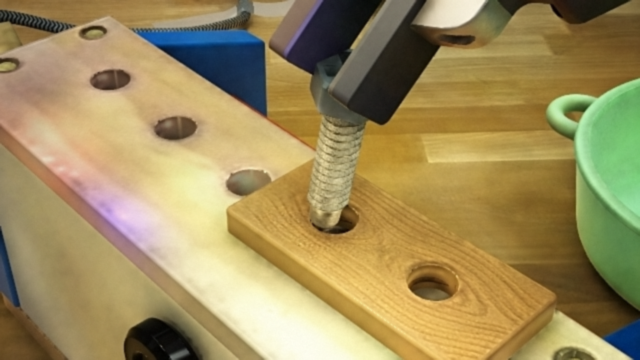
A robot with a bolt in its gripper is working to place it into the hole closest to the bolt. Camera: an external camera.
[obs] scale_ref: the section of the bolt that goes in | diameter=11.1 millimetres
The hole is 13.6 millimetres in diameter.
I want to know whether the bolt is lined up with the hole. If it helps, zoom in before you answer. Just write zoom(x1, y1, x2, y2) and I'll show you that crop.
zoom(260, 80, 460, 280)
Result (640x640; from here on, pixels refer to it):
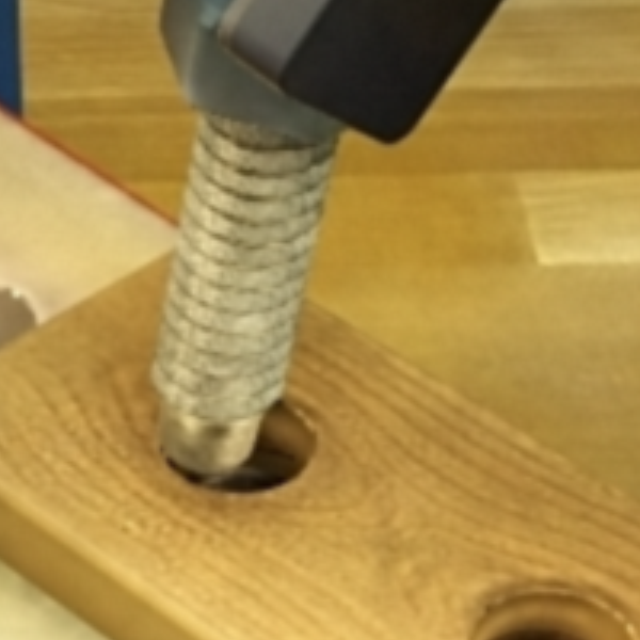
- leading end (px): [204, 443]
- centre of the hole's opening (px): [238, 440]
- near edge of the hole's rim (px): [237, 491]
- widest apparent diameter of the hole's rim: 153 px
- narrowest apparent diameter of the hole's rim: 97 px
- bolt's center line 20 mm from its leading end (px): [238, 271]
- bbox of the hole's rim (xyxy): [161, 393, 314, 490]
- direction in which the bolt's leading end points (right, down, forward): [-0.14, 0.74, 0.66]
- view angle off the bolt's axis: 47°
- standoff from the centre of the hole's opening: 3.3 mm
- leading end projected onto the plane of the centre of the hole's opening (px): [203, 472]
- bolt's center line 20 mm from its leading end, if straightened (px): [207, 259]
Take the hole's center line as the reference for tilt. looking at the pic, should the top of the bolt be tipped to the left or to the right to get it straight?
left
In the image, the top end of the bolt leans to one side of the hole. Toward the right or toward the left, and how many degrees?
Toward the right, 8°
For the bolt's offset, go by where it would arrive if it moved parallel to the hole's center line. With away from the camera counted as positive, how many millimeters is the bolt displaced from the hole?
-4.4 mm
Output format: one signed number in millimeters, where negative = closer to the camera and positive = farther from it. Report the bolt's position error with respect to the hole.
-4.4
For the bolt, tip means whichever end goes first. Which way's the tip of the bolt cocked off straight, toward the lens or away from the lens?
Away
